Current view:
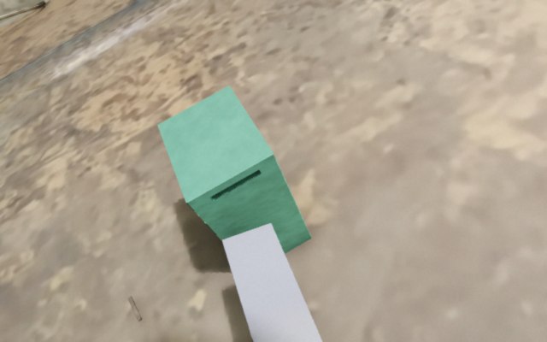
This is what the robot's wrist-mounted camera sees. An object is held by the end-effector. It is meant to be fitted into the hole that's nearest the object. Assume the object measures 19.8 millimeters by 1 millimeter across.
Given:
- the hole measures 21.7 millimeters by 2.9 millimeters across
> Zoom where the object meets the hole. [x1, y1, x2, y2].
[140, 132, 350, 342]
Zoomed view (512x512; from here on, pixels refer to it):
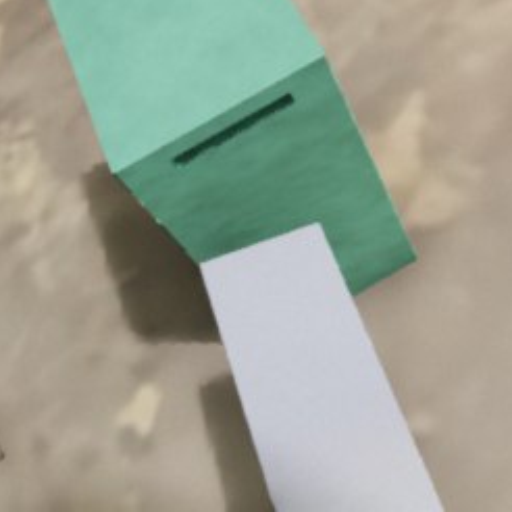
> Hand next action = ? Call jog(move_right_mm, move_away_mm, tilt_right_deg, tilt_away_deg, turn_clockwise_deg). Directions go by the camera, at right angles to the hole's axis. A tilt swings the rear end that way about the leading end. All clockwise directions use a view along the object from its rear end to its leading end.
jog(4.0, -10.4, 4, 2, -13)
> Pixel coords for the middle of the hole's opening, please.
x=232, y=131
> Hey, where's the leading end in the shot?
x=260, y=244
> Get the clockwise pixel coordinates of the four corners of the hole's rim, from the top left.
x=169, y=160, x=289, y=92, x=295, y=102, x=176, y=169
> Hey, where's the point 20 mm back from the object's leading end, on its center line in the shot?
x=300, y=355
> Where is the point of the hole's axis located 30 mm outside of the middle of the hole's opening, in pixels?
x=309, y=281
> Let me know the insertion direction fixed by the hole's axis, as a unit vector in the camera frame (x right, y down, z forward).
[-0.41, -0.66, 0.62]
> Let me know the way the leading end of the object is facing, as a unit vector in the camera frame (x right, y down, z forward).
[-0.34, -0.68, 0.65]
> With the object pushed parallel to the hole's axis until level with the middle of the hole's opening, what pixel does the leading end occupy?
x=228, y=177
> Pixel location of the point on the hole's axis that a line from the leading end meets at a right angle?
x=267, y=198
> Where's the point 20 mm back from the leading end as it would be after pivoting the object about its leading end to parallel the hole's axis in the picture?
x=311, y=352
